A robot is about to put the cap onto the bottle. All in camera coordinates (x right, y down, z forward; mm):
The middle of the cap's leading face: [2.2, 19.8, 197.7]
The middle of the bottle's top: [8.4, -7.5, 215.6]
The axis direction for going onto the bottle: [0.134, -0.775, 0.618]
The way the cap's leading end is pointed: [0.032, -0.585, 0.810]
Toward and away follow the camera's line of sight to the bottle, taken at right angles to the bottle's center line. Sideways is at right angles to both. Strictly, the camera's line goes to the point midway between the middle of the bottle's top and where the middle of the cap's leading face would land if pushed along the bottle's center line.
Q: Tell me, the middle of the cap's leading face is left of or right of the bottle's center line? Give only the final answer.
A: left
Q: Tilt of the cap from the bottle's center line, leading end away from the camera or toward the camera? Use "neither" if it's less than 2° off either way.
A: away
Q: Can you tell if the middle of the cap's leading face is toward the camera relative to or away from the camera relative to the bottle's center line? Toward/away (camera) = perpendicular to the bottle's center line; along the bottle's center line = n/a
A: away
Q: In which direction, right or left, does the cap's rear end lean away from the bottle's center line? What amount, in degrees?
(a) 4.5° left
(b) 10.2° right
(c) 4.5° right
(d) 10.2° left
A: c
